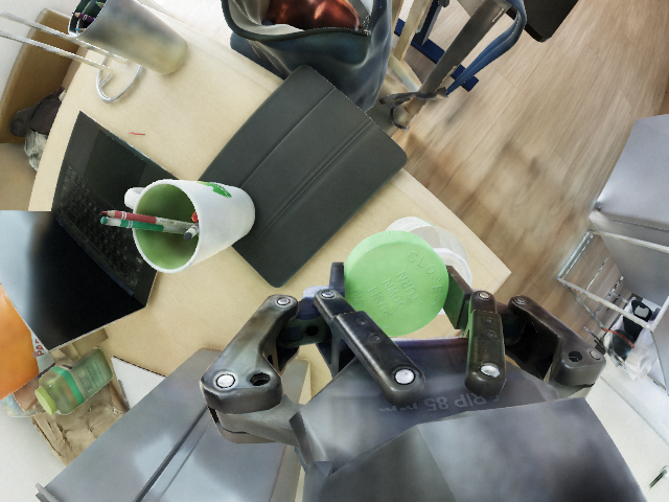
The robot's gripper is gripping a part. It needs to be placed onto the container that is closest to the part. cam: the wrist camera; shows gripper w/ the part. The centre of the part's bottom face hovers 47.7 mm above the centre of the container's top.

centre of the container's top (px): (441, 284)
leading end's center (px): (391, 278)
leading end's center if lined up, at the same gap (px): (461, 308)
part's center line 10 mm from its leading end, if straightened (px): (393, 283)
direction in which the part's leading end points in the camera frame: [0.03, -0.35, 0.93]

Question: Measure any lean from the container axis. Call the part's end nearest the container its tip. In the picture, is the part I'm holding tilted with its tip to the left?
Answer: Yes

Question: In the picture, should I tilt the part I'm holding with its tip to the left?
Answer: No
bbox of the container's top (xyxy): [409, 252, 472, 314]
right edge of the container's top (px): (472, 284)

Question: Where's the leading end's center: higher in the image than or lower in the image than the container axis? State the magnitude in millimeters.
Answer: higher, 19.4 mm

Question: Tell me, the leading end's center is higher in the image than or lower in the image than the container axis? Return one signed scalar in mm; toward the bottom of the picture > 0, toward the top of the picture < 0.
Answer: -19.4

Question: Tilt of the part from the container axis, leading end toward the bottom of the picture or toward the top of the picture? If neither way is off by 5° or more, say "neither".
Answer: up
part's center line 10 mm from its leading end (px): (394, 286)
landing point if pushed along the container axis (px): (385, 259)
